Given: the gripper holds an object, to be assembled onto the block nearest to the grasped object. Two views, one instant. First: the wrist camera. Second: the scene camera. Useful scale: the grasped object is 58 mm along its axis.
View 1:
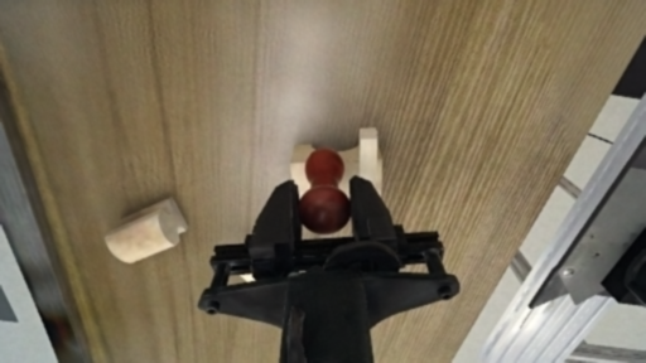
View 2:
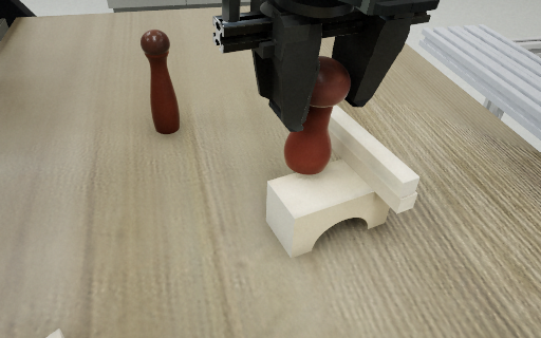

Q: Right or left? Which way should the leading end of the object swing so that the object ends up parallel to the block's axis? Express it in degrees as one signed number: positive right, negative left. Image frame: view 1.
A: 1
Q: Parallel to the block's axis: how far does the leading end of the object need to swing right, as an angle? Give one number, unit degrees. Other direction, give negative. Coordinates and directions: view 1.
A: 1
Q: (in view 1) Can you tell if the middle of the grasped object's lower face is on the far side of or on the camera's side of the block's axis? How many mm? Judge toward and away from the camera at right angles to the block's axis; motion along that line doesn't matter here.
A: 16.0 mm to the camera's side
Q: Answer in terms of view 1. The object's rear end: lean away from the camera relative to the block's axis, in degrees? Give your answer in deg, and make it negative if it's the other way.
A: 4
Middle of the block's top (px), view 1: (325, 181)
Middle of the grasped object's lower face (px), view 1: (324, 162)
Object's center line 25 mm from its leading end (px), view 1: (324, 185)
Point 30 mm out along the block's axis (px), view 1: (324, 206)
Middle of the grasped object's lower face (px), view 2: (305, 161)
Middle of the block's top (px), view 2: (319, 186)
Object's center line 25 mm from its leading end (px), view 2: (312, 122)
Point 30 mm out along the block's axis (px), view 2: (325, 137)
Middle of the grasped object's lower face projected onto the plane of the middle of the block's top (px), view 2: (305, 167)
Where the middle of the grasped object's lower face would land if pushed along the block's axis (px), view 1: (324, 159)
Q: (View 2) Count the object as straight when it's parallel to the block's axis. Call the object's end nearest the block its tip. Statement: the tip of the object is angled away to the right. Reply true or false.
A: false
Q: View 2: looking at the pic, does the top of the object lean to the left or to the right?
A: right
